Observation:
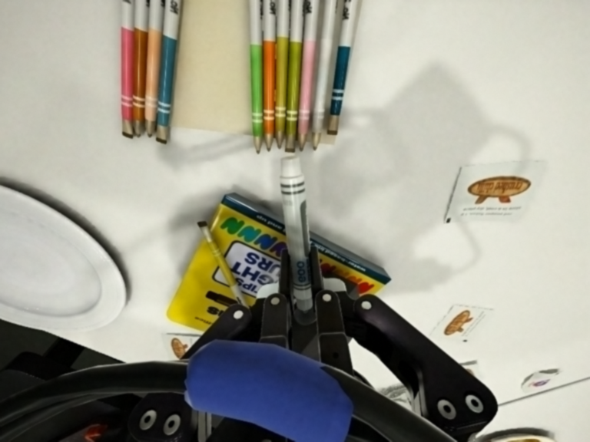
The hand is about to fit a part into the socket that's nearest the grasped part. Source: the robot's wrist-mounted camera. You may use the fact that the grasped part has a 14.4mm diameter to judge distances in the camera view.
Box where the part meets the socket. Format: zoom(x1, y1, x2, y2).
zoom(270, 240, 370, 340)
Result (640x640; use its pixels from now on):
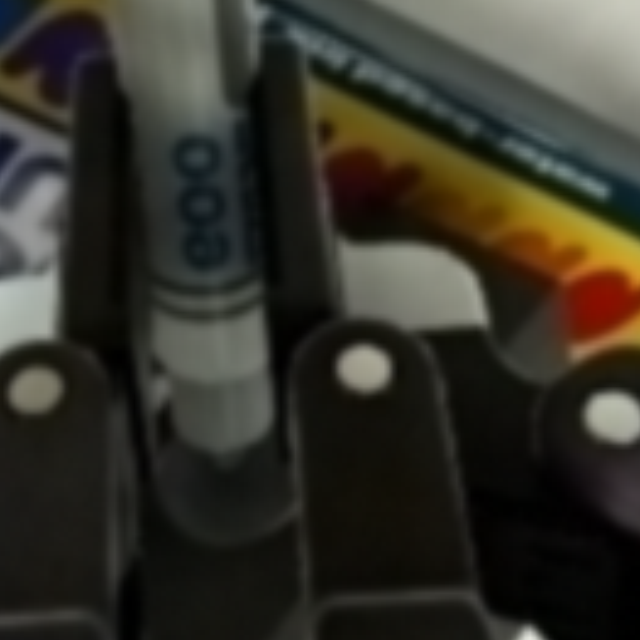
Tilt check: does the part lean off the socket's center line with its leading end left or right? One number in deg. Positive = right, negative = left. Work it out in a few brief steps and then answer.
Leading end at (228, 464)
50 mm back along its center line: (190, 93)
If it were straight, that would be at (138, 141)
The difference has a component of 63.2 px right
At about 9.96 px/mm, that's 63.2 / 9.96 = 6.3 mm
Its tail end leans asin(6.3 / 50) = 7° that way, so its leading end points left
So: -7
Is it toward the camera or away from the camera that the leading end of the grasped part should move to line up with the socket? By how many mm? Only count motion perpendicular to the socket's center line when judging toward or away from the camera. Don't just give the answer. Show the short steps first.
Leading end at (228, 464), socket at (232, 471)
Gap along the axis ≈ 0.7 mm
Pushed straight in, it lands at (229, 468)
Its miss has a component of 3.5 px away from the camera
Scale that way ≈ 7.36 px/mm
Offset = 3.5 / 7.36 = 0.5 mm
So: Toward, 0.5 mm
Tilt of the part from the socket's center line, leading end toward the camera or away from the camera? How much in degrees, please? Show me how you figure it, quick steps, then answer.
Leading end at (228, 464)
50 mm back along its center line: (190, 93)
If it were straight, that would be at (138, 141)
The difference has a component of 36.8 px away from the camera
At about 6.48 px/mm, that's 36.8 / 6.48 = 5.7 mm
Its tail end leans asin(5.7 / 50) = 7° that way, so its leading end points toward the camera
So: Toward, 7°
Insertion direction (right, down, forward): [0.20, 0.83, 0.52]
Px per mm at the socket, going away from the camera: 7.4
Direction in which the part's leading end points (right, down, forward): [0.10, 0.91, 0.40]
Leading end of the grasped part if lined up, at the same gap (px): (231, 467)
